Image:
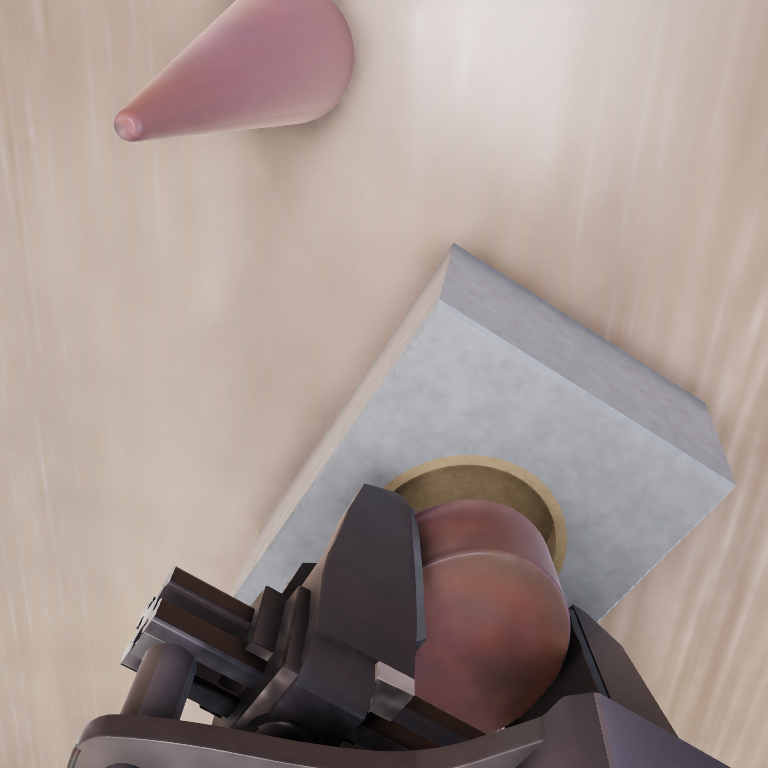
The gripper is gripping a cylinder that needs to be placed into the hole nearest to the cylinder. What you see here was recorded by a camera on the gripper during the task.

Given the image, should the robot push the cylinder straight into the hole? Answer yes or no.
No. Swing the cylinder's rear end 8° left and 6° to the far side, pivoting on its leading end. Then push it straight in.
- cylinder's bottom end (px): [451, 592]
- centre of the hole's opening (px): [456, 552]
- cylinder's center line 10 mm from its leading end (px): [456, 626]
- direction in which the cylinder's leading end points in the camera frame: [-0.01, -0.36, 0.93]
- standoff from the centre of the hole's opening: 11.6 mm
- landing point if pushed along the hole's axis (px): [456, 554]
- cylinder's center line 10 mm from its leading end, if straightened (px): [446, 630]
